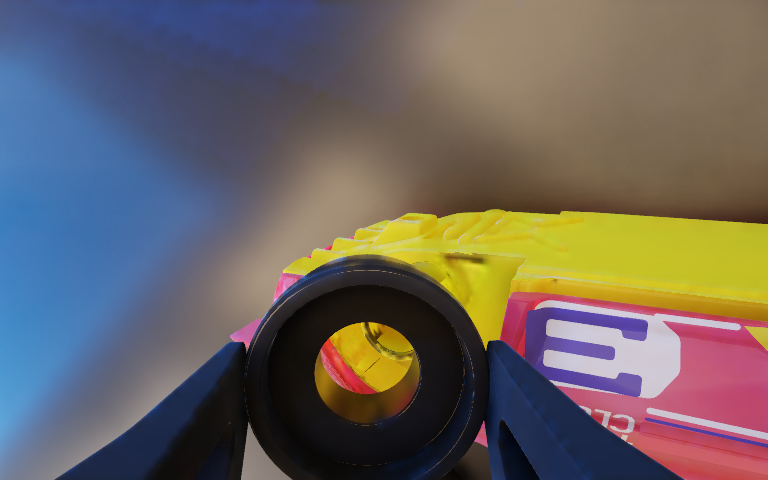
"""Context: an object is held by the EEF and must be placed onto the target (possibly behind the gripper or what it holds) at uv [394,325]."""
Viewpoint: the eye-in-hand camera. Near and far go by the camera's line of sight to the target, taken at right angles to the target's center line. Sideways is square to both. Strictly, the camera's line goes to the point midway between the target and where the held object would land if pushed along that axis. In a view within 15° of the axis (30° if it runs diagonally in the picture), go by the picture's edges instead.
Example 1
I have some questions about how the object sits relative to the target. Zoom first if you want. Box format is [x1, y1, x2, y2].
[250, 190, 510, 450]
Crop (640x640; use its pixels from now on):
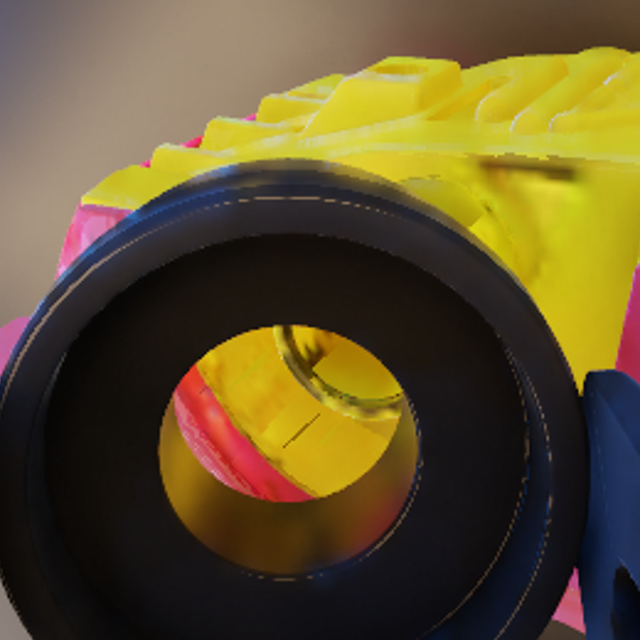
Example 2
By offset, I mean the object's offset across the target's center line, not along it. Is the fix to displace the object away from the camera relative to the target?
Yes
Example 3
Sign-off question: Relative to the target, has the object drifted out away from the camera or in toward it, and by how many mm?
In toward the camera, 0.8 mm
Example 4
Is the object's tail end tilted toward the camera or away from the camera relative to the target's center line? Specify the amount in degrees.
toward, 25 deg
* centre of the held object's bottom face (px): [288, 391]
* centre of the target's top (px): [354, 332]
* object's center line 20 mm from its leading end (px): [288, 475]
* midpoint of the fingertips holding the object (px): [288, 431]
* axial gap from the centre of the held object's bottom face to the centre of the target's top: 16.0 mm
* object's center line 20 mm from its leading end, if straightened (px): [174, 493]
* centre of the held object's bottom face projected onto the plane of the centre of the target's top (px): [359, 327]
